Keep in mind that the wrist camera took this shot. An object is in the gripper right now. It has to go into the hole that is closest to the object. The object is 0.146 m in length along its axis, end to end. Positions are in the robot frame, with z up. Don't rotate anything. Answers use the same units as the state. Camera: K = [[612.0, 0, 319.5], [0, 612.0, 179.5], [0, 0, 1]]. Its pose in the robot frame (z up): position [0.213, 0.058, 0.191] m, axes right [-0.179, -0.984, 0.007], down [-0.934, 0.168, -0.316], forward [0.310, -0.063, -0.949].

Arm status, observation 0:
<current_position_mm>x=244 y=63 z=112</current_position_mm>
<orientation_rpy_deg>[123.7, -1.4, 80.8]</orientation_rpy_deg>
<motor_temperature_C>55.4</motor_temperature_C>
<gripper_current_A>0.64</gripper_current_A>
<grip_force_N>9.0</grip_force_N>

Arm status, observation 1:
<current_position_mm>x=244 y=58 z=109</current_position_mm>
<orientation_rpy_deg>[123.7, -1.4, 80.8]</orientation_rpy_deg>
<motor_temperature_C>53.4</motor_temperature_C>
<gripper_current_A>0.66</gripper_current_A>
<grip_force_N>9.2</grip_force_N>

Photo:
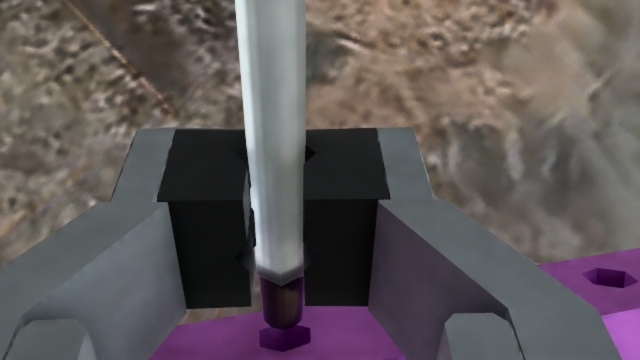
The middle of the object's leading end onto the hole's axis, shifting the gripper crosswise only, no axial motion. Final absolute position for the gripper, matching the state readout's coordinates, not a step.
x=244 y=58 z=109

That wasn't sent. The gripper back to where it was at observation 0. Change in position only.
x=0 y=5 z=3

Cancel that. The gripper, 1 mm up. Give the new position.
x=244 y=58 z=110
